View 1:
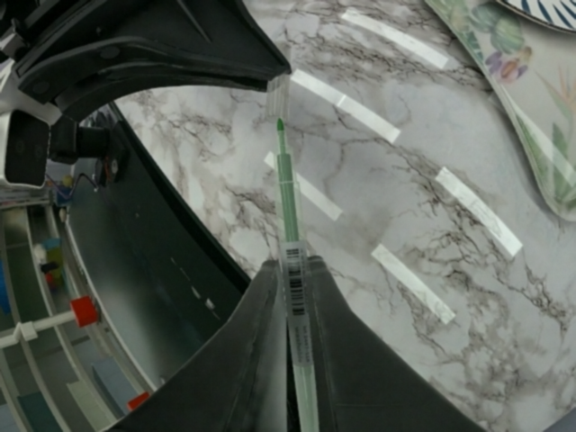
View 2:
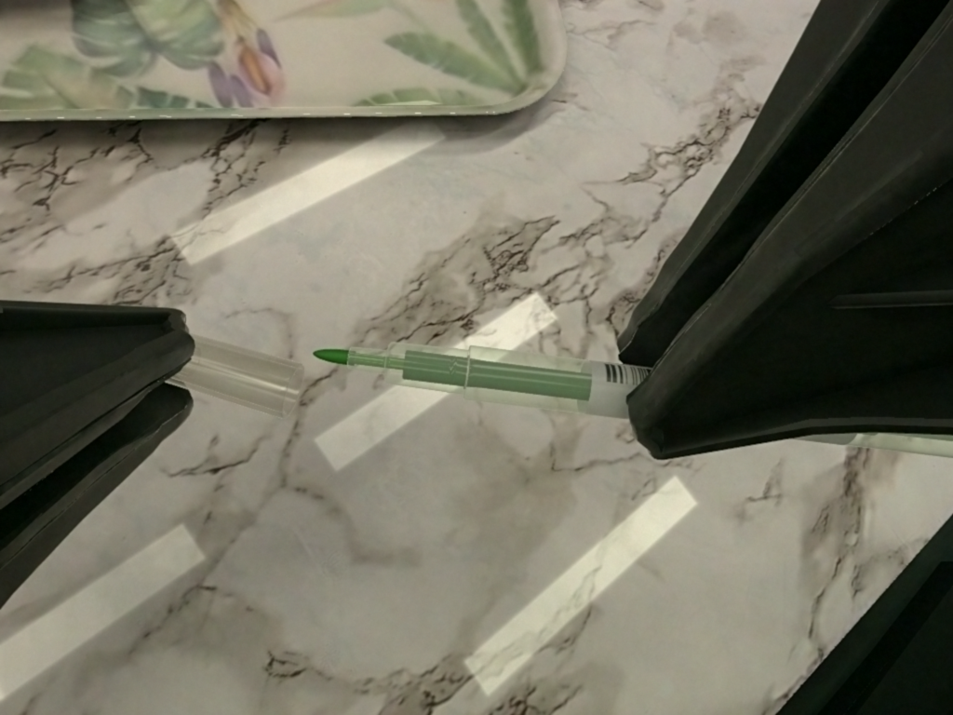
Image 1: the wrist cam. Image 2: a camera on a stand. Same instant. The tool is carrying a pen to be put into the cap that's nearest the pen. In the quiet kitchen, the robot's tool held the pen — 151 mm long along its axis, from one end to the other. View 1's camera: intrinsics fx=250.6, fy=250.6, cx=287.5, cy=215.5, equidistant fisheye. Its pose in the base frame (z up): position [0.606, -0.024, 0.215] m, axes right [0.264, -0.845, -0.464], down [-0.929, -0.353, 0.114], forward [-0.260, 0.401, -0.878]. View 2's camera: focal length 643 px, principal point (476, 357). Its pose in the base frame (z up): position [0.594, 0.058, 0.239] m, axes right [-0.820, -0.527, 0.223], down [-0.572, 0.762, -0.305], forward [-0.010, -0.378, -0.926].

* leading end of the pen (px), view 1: (279, 117)
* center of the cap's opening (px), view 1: (276, 119)
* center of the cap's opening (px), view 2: (293, 391)
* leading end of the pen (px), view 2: (312, 353)
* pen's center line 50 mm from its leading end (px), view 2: (593, 387)
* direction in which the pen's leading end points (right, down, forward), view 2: [-0.99, -0.12, -0.08]
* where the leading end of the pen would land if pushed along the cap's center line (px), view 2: (299, 349)
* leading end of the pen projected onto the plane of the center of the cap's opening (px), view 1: (279, 112)

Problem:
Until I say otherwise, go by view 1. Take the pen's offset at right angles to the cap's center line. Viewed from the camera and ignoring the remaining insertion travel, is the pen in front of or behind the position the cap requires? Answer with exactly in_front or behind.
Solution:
in_front

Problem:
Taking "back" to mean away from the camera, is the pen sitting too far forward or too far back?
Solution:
too far forward

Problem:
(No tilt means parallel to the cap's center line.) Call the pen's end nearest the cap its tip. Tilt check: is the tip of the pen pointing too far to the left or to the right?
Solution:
left

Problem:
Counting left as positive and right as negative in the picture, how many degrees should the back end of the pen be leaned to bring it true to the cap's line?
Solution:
8.6°

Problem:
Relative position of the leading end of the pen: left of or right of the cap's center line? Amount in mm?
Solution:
right, 1.4 mm

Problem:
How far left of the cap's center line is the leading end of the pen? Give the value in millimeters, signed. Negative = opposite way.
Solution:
-1.4

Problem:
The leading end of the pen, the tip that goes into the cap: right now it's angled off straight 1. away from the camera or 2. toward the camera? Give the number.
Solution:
1

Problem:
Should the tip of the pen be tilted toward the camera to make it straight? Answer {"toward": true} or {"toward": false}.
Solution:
{"toward": true}

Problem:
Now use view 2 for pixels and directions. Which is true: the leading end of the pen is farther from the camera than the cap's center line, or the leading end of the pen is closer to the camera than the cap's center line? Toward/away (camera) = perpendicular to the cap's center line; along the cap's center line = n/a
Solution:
closer
